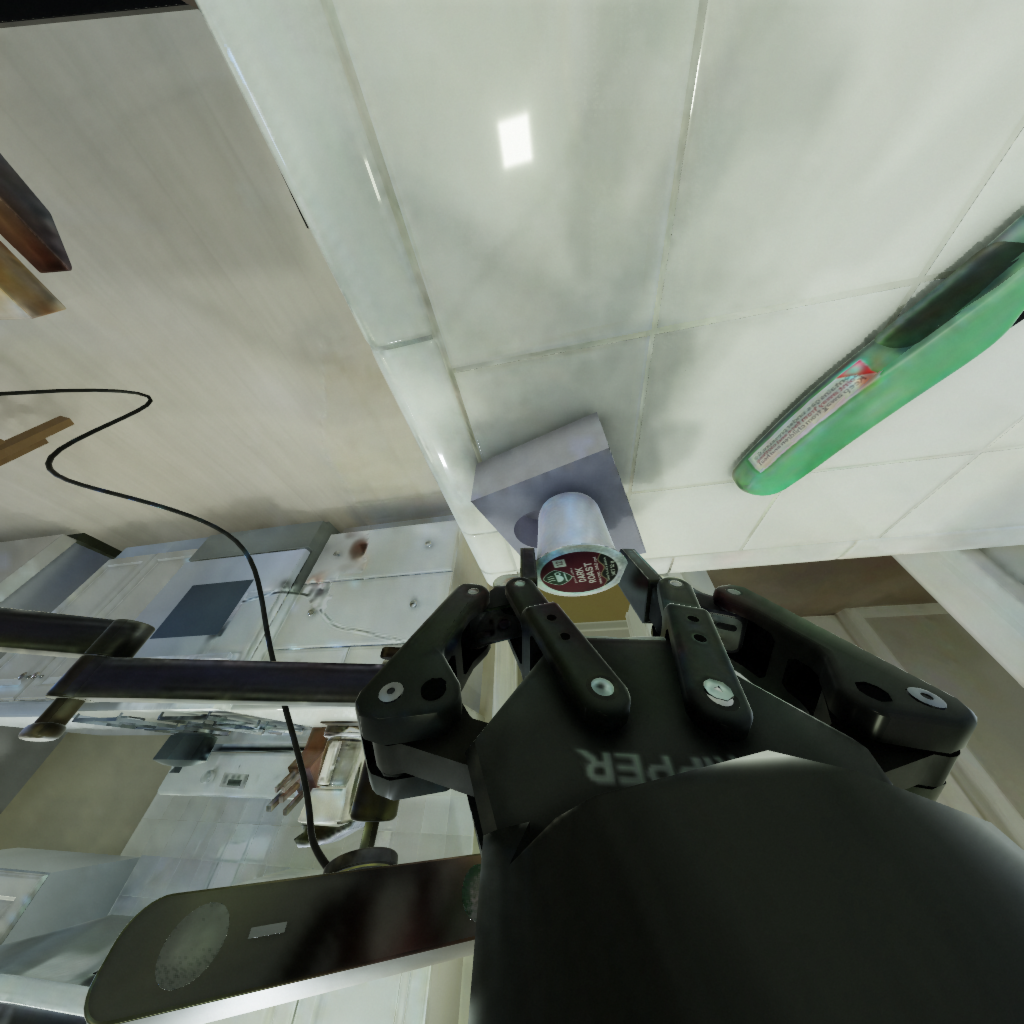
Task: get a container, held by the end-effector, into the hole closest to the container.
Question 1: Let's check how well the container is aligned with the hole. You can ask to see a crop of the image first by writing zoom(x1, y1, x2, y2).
zoom(480, 400, 710, 630)
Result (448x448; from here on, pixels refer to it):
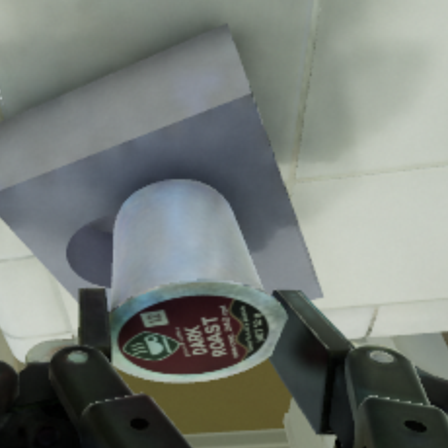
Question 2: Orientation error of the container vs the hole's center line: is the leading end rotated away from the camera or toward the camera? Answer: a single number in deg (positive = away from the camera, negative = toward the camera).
1
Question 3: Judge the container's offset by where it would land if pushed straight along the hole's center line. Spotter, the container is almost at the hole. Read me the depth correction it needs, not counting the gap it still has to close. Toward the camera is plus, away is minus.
-17.9 mm
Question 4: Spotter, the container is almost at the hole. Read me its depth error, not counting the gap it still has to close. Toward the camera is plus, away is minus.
+17.9 mm
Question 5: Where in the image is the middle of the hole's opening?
(127, 253)
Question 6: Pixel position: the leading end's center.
(171, 216)
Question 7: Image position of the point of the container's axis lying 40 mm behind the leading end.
(188, 320)
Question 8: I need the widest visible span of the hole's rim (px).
123 px
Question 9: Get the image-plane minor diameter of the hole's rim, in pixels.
76 px
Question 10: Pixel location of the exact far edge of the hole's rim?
(132, 288)
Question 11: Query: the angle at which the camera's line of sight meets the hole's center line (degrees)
52°
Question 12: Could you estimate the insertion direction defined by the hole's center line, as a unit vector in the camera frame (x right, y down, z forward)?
[0.02, -0.74, 0.67]
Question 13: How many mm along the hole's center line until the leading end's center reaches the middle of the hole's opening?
0.4 mm
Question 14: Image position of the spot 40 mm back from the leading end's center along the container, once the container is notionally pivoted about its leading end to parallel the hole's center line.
(187, 321)
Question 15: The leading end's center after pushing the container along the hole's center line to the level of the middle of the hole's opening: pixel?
(171, 215)
